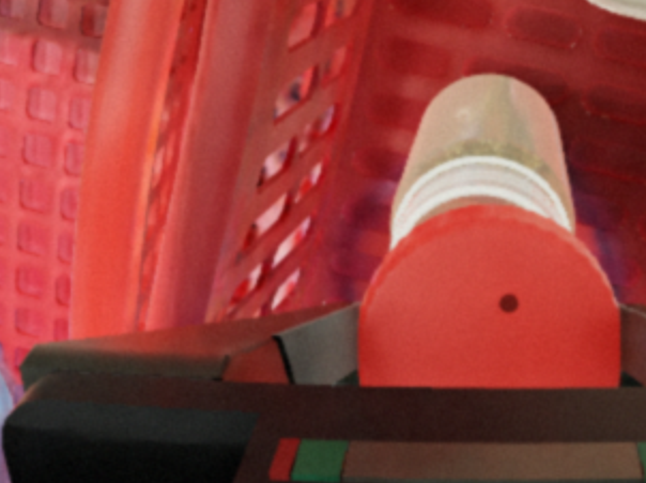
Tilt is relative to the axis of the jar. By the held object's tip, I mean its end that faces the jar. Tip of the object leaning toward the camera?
No

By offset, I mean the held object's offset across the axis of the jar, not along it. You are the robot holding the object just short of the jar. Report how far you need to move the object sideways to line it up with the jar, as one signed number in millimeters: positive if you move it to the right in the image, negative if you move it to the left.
-2.5 mm

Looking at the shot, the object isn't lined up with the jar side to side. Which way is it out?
Right
